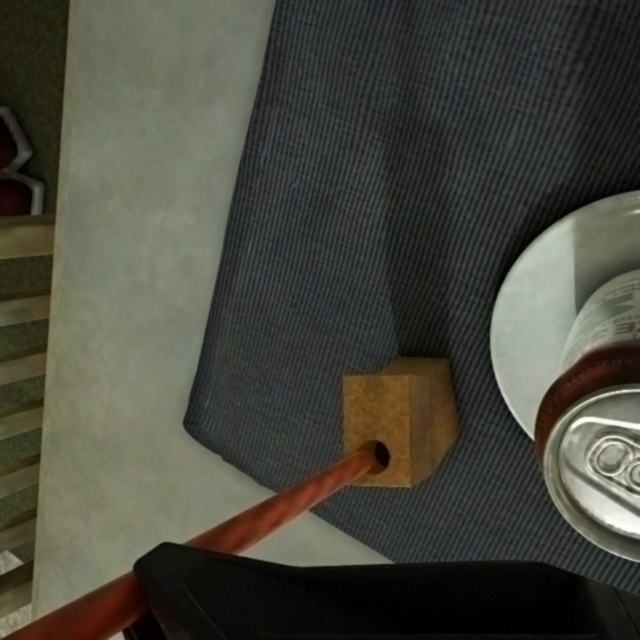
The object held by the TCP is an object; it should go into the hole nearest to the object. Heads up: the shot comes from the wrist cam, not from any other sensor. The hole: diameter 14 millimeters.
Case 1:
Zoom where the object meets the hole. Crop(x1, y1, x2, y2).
crop(320, 400, 420, 500)
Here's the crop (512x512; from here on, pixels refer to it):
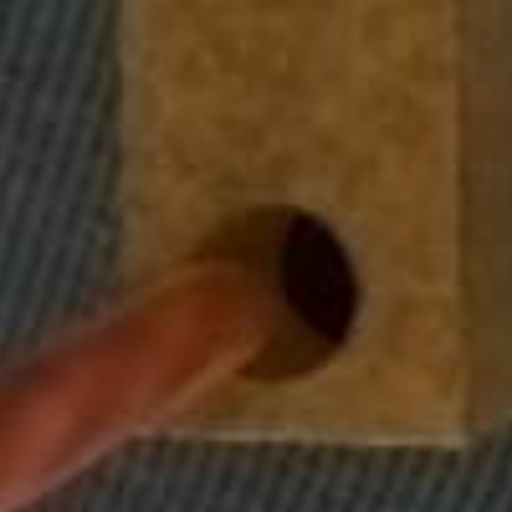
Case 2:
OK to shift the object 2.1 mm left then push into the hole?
Not yet. That move goes the wrong way. Swing the object's rear end 2.1° right and 5.1° toward the top of the picture, pivoting on its leading end. Move the object 2.1 mm right. Then slide it straight in.
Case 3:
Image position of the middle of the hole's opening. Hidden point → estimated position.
(270,292)
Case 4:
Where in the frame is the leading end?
(220,312)
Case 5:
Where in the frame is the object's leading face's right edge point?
(271,314)
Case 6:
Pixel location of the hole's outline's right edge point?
(357,294)
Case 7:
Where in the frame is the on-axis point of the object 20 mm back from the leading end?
(140,359)
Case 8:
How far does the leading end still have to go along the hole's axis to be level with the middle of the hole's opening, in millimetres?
Hard to tell when looking along the axis: probably 0 to 22 mm. A look from the side would settle it.
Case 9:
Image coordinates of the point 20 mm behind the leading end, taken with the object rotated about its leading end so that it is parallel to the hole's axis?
(150,334)
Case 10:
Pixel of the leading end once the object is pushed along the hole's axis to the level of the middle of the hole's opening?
(244,305)
